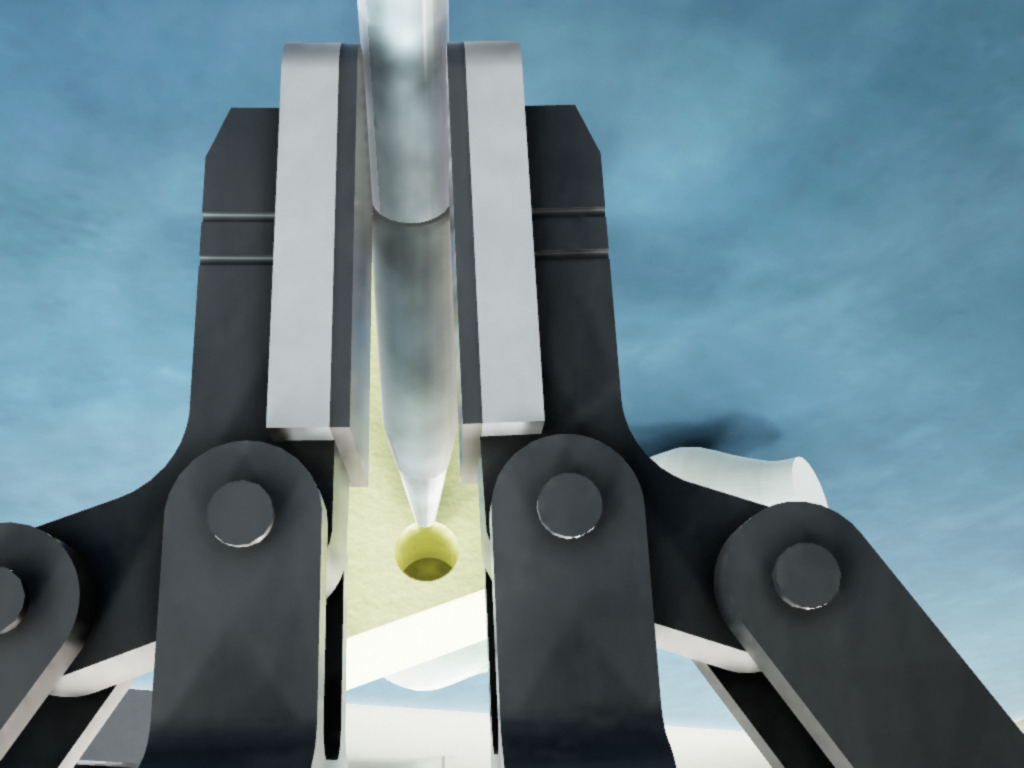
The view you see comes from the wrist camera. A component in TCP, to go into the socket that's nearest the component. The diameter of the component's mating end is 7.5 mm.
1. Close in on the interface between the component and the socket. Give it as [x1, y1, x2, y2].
[300, 360, 590, 650]
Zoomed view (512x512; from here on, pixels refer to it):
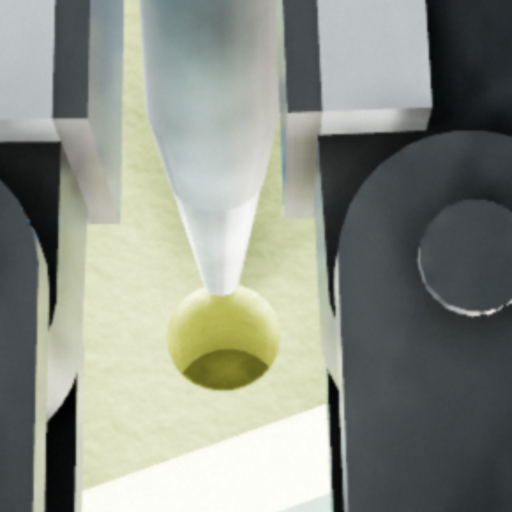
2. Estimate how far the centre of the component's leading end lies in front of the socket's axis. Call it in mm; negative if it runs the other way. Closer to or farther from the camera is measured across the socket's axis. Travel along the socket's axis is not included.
-4.3
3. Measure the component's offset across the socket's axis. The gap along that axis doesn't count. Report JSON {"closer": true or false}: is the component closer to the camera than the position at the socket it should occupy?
{"closer": false}
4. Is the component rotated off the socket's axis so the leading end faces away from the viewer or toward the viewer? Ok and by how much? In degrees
15° toward
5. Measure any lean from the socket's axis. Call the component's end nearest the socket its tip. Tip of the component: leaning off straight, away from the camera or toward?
Toward
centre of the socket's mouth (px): (223,336)
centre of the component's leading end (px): (221,281)
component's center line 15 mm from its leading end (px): (215,156)
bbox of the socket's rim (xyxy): [166, 283, 280, 391]
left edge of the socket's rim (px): (166,340)
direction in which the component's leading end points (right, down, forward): [-0.03, 0.70, 0.72]
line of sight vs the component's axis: 38°
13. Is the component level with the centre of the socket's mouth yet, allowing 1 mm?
yes
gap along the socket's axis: 0.9 mm
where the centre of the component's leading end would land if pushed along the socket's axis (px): (221,285)
